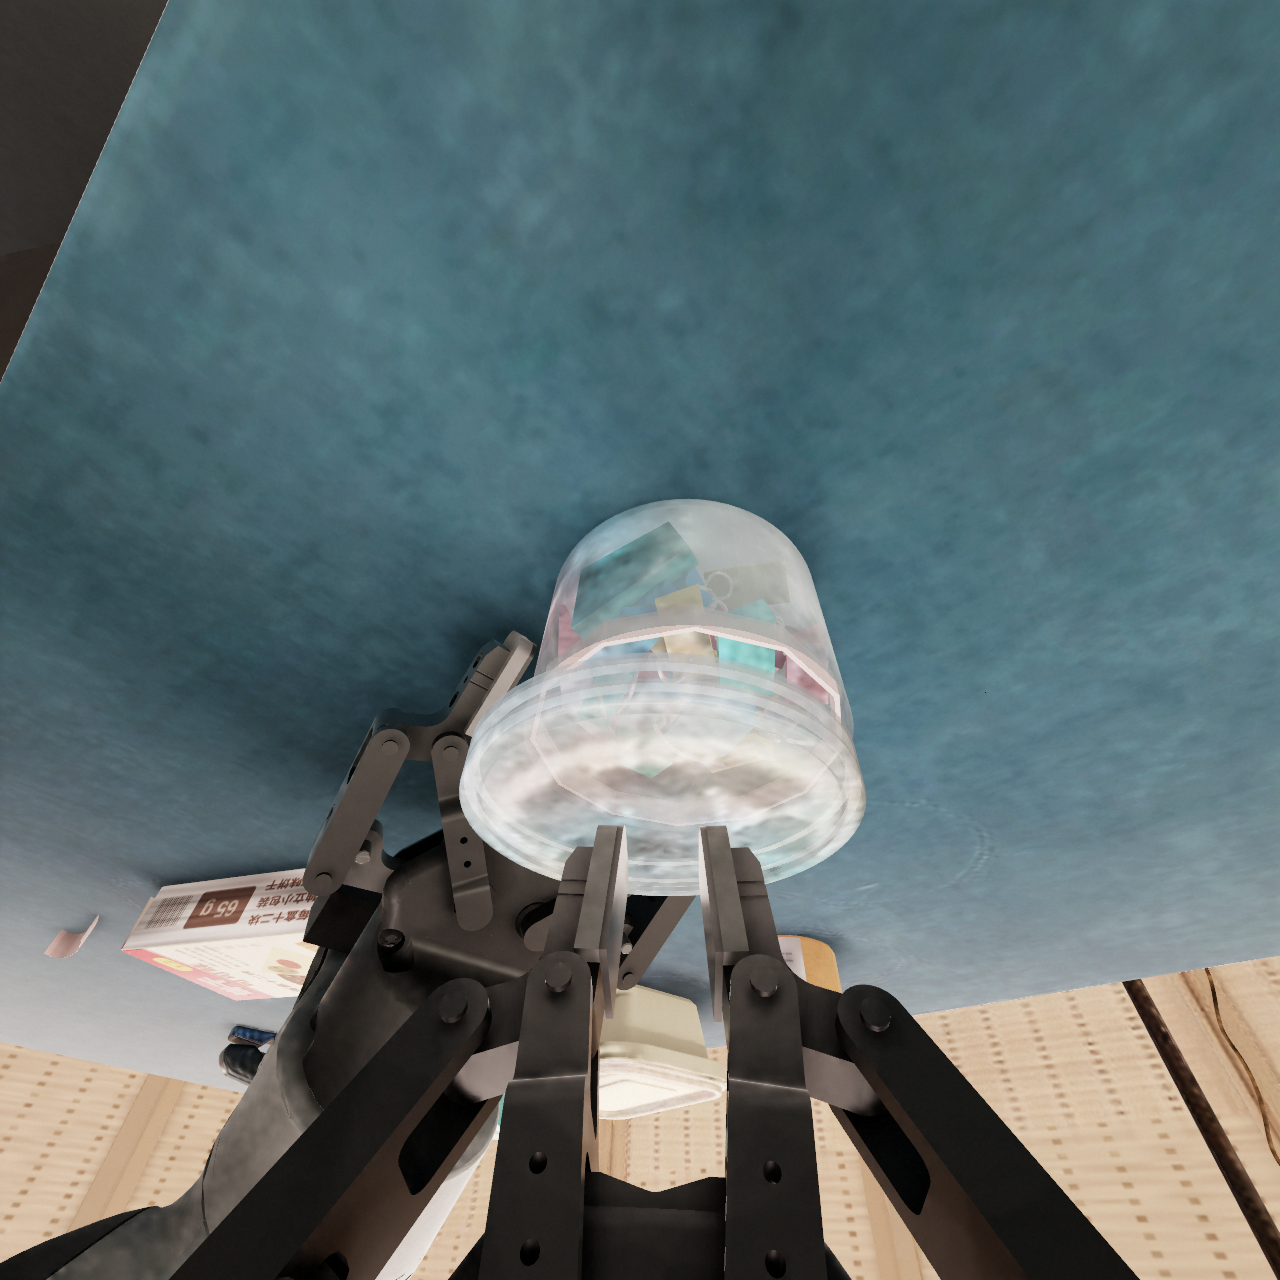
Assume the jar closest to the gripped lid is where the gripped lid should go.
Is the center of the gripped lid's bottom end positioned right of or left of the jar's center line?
Left

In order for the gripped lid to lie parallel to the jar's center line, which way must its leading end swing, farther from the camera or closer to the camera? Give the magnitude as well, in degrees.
4° farther

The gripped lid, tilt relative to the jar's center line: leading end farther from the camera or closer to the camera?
Closer

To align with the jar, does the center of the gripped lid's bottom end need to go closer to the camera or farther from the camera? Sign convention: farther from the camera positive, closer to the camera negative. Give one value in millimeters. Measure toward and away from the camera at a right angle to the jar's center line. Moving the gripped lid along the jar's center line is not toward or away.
7.3

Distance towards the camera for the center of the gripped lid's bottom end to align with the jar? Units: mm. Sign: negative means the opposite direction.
-7.3

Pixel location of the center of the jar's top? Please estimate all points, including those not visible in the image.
[687, 743]

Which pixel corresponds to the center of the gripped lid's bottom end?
[660, 779]

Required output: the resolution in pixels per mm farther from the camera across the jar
2.1

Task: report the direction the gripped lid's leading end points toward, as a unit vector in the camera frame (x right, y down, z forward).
[0.03, -0.72, 0.69]

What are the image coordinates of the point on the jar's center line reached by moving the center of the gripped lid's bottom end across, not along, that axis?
[688, 794]

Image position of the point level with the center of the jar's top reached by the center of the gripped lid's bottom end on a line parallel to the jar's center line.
[661, 727]
